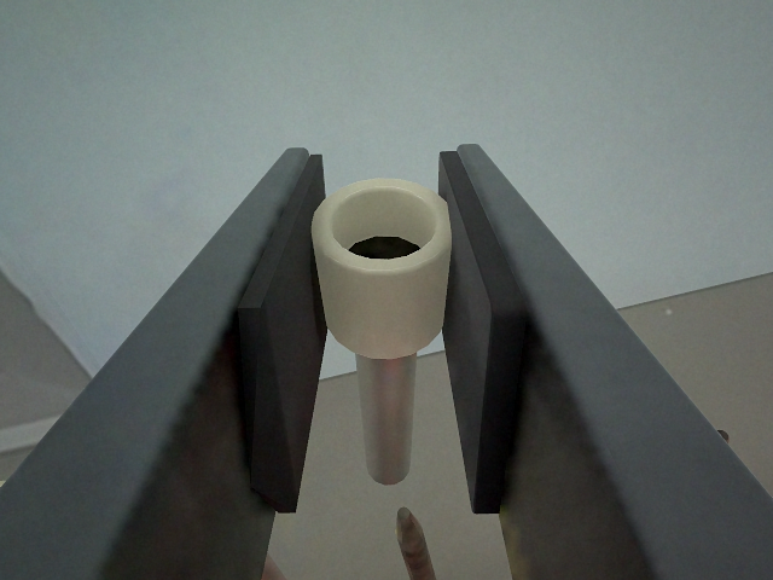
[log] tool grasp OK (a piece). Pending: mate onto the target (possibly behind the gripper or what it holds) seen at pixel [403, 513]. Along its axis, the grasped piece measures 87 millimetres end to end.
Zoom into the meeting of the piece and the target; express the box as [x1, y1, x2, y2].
[320, 380, 480, 540]
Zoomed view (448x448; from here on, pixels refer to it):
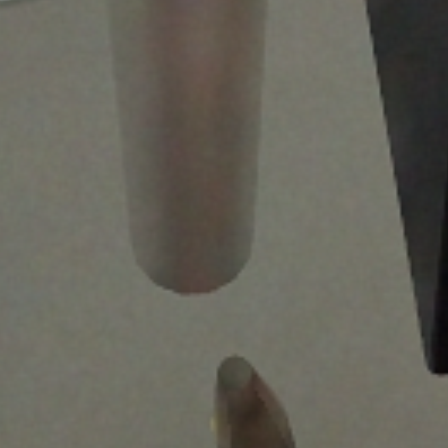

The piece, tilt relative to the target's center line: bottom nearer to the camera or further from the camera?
further

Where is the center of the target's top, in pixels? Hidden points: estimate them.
(234, 373)

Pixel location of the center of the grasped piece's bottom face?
(192, 233)

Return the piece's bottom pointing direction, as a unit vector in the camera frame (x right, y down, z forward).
[0.01, 0.67, 0.74]

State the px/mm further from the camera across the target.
8.7

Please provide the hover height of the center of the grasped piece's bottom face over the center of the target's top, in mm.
28.0

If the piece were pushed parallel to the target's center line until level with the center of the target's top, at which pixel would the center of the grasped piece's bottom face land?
(233, 373)

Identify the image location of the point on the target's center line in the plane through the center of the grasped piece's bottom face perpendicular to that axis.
(192, 233)
